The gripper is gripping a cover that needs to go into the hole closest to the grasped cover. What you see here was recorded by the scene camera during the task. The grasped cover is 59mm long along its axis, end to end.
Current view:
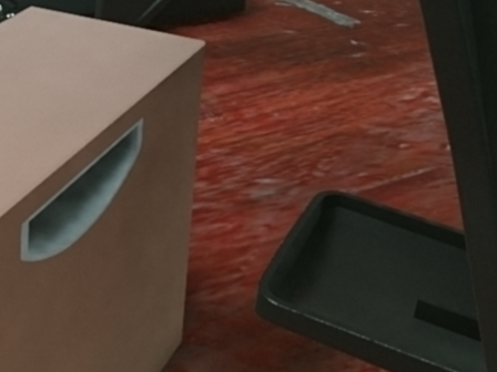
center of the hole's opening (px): (87, 198)
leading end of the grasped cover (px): (282, 255)
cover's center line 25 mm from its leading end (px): (460, 320)
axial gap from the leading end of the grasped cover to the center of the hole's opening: 31.3 mm
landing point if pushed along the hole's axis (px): (87, 201)
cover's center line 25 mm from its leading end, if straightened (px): (464, 305)

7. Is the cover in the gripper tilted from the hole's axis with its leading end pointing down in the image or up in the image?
up

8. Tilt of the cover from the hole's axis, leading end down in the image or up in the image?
up

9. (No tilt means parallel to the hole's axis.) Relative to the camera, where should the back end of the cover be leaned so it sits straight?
Toward the camera

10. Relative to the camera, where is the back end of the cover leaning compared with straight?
Away from the camera
